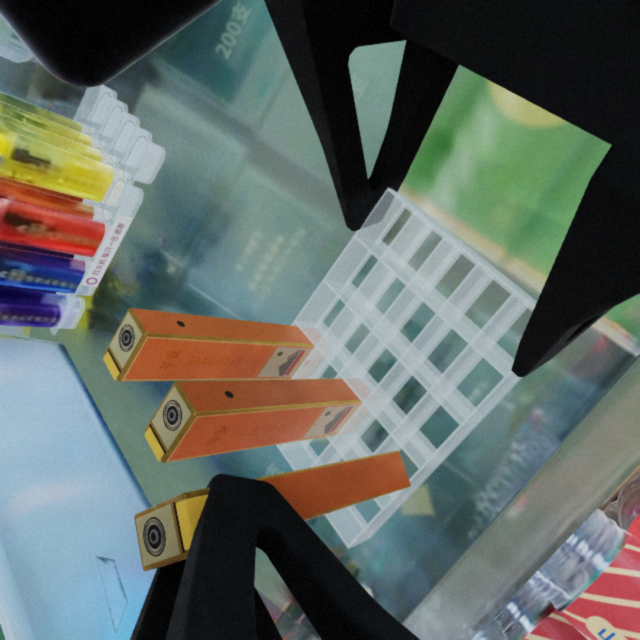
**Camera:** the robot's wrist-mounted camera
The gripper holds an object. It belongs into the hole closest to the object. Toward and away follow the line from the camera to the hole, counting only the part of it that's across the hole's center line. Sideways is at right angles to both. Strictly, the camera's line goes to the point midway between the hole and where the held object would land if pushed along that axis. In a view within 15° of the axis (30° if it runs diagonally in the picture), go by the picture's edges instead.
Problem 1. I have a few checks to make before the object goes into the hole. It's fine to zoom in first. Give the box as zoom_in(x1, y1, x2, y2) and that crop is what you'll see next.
zoom_in(290, 350, 480, 540)
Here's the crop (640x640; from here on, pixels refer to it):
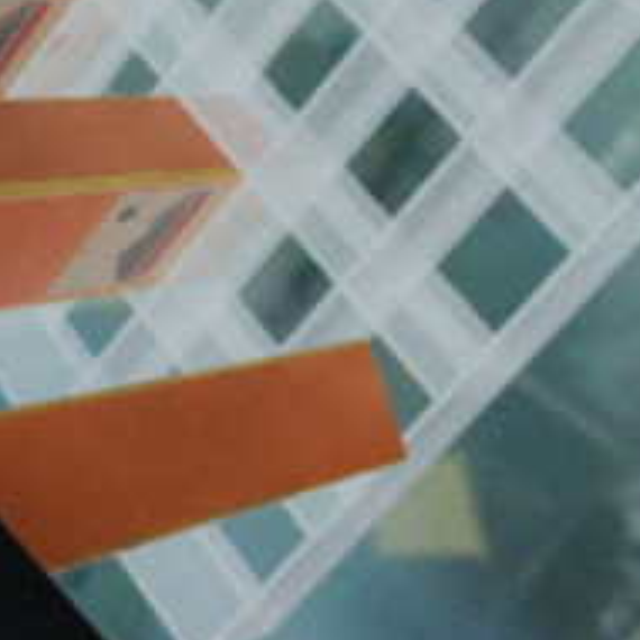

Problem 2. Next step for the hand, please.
Twist the object 24° counterclockwise, as seen from its tail end. Shift the object 0.7 mm up in the image. Then slide it straight in.
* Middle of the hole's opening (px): (326,411)
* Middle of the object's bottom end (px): (313,423)
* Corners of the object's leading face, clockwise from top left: (222,390), (368,335), (412,458), (260,508)
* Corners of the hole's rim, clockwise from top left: (340,291), (433,401), (312,531), (226,421)
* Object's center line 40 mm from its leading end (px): (34,496)
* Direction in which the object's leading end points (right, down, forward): [0.62, 0.09, 0.78]
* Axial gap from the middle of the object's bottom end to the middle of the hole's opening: 2.4 mm
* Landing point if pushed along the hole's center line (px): (326,419)
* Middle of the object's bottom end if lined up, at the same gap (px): (313,415)
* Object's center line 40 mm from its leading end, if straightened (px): (42,506)
